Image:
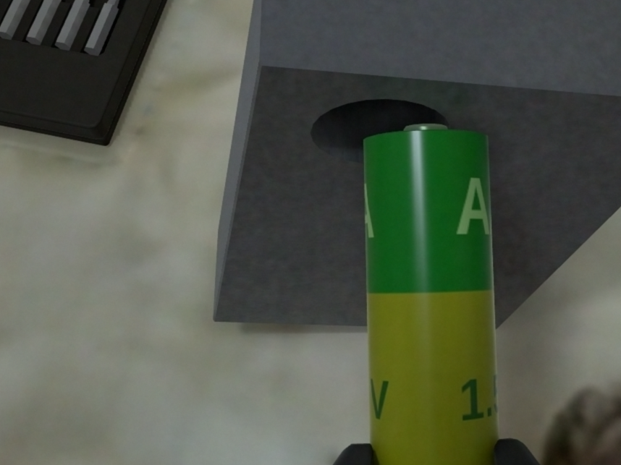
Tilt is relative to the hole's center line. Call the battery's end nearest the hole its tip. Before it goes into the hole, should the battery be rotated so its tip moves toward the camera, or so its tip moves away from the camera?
It should be rotated so its tip moves away from the camera.
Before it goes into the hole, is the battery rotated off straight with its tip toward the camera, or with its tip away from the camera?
It's rotated with its tip toward the camera.
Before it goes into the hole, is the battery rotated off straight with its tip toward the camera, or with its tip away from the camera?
It's rotated with its tip toward the camera.
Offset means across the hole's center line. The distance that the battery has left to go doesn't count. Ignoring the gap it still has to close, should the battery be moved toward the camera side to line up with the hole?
No
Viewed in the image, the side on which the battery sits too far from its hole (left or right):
Right
